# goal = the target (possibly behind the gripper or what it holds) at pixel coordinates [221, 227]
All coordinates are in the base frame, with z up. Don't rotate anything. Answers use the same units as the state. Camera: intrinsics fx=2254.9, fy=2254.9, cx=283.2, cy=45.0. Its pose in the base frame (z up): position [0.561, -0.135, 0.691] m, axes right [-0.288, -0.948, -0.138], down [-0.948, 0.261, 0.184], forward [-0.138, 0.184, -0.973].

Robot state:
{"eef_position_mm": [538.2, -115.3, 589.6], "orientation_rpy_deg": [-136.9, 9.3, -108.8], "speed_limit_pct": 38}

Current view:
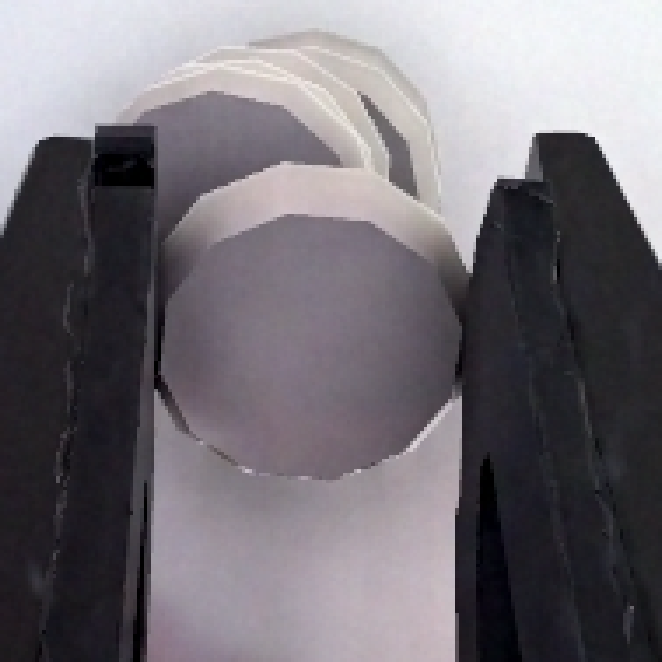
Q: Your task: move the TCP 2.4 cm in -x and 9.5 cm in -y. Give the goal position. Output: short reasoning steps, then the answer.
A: Now at [538.2, -115.3, 589.6]
Move by [-24.0, -95.0, 0.0]
x: 538.2 - 24.0 = 514.2
y: -115.3 - 95.0 = -210.3
z: 589.6 + 0.0 = 589.6
=> [514.2, -210.3, 589.6]
